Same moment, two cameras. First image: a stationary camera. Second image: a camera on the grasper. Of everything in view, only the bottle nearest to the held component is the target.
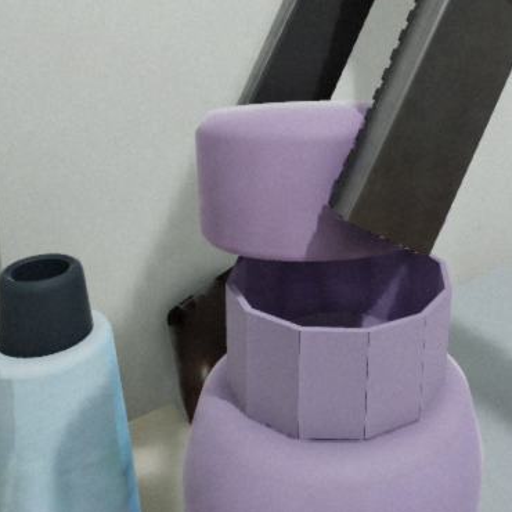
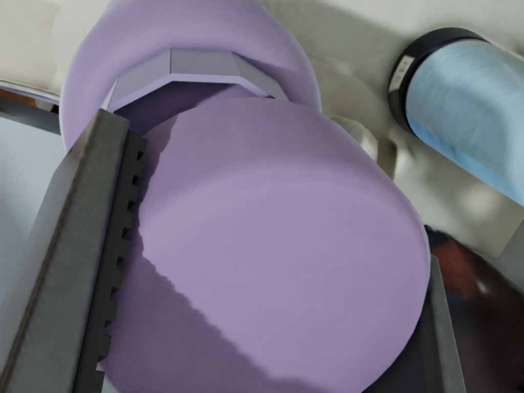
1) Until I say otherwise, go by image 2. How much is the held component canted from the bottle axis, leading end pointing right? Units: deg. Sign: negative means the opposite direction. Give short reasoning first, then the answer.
Leading end at [239, 231]
20 mm back along its center line: [264, 299]
If it were straight, that would be at [251, 292]
The difference has a component of 12.1 px right
At about 6.16 px/mm, that's 12.1 / 6.16 = 2.0 mm
Its rear end leans asin(2.0 / 20) = 6° that way, so its leading end points left
=> -6

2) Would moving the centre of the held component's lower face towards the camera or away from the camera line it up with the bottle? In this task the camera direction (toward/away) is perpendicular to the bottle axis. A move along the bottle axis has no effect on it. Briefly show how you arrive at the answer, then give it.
Image 2: leading end at [239, 231], bottle at [201, 193]
Image 1: leading end at [326, 223], bottle at [341, 272]
Let g be the gap along the axis, d the offset away from image 2's camera, and s the offset to the right in image 2
s ≈ 6.0 mm
In image 2 it looks 8.0 mm out along the axis: 0.43 g + 0.9 d - 0.06 s = 8.0
In image 1 it looks 10.8 mm out along the axis: 0.89 g + 0.42 d + 0.17 s = 10.8
Solving: g = 8.5 mm, d = 5.2 mm
=> Towards

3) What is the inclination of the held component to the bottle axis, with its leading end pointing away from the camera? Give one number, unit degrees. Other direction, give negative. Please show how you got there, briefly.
If it were straight, the held component would be seen about 30° from end-on
It's seen about 36° from end-on
Its rear end leans 36 - 30 = 6° away from the camera, so its leading end points towards the camera
=> -6

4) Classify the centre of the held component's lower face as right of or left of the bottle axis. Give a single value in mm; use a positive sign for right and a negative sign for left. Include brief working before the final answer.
Leading end at [239, 231], bottle at [201, 193]
Gap along the axis ≈ 8.6 mm
Pushed straight on, it lands at [234, 211]
Its miss has a component of 29.7 px right
Scale that way ≈ 4.92 px/mm
Offset = 29.7 / 4.92 = 6.0 mm
=> 6.0
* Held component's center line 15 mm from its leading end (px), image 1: [324, 159]
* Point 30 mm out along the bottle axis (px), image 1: [345, 142]
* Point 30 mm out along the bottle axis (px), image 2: [210, 277]
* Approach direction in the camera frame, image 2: [-0.14, -0.43, 0.89]
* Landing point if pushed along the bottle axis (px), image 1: [325, 258]

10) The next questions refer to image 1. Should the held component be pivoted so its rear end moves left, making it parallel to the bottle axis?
No
